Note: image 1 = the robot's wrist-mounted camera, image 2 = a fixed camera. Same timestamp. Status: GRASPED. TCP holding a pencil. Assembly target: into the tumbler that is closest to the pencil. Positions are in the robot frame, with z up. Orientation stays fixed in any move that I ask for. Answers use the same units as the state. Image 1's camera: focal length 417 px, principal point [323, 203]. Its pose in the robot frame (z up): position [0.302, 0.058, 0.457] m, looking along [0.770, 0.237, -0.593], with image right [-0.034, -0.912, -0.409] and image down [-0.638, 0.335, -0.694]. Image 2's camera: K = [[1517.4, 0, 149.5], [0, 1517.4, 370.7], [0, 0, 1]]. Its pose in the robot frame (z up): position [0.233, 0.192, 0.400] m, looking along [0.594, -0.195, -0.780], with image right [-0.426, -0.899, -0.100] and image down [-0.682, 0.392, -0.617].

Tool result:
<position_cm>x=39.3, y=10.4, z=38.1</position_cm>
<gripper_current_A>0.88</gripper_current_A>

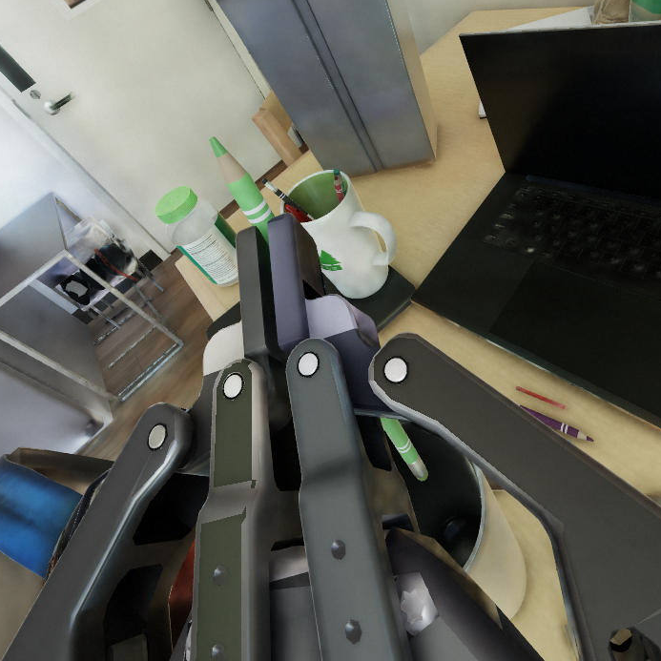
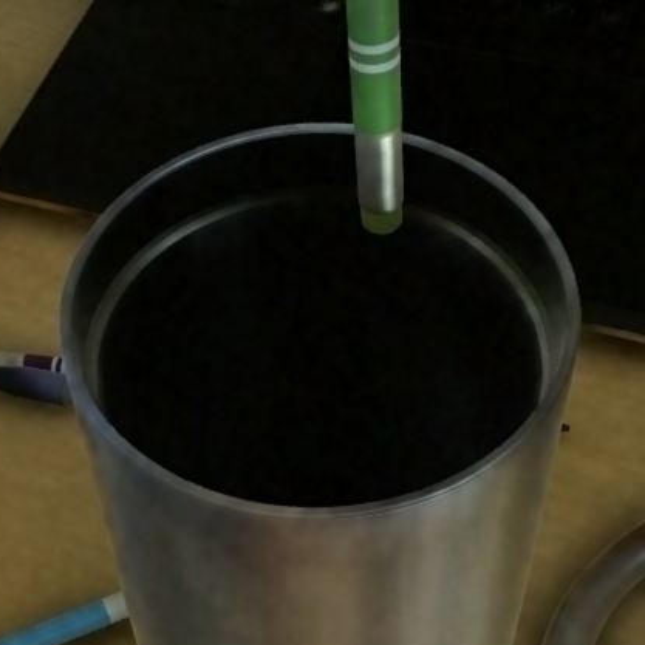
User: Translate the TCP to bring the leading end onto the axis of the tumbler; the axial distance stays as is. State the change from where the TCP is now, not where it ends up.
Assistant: x=-0.3, y=1.4, z=0.0

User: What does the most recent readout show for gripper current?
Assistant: 0.88 A
